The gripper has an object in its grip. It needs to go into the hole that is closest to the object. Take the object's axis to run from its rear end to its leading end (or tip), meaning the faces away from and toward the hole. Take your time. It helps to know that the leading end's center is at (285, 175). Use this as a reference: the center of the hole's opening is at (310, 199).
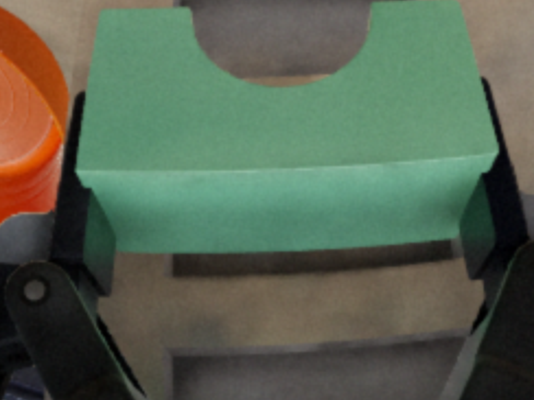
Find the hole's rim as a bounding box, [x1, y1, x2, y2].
[162, 121, 466, 278]
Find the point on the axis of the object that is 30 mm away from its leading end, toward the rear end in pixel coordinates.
(282, 102)
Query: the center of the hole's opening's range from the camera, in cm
18.6 cm
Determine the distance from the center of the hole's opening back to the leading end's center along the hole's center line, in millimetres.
24 mm
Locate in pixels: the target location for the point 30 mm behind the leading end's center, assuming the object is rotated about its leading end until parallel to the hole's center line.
(282, 114)
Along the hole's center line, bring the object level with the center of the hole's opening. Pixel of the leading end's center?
(286, 211)
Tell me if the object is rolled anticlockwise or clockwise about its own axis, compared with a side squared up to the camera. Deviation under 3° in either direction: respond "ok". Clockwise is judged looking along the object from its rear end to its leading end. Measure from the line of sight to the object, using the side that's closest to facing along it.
ok
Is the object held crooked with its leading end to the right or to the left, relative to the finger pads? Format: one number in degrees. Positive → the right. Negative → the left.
+1
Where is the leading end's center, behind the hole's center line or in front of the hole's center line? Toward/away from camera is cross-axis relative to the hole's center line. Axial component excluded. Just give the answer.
In front
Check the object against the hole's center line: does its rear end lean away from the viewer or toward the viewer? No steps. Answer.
Away
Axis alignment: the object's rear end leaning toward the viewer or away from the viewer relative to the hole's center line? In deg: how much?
Away, 5°
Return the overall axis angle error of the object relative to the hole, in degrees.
5°
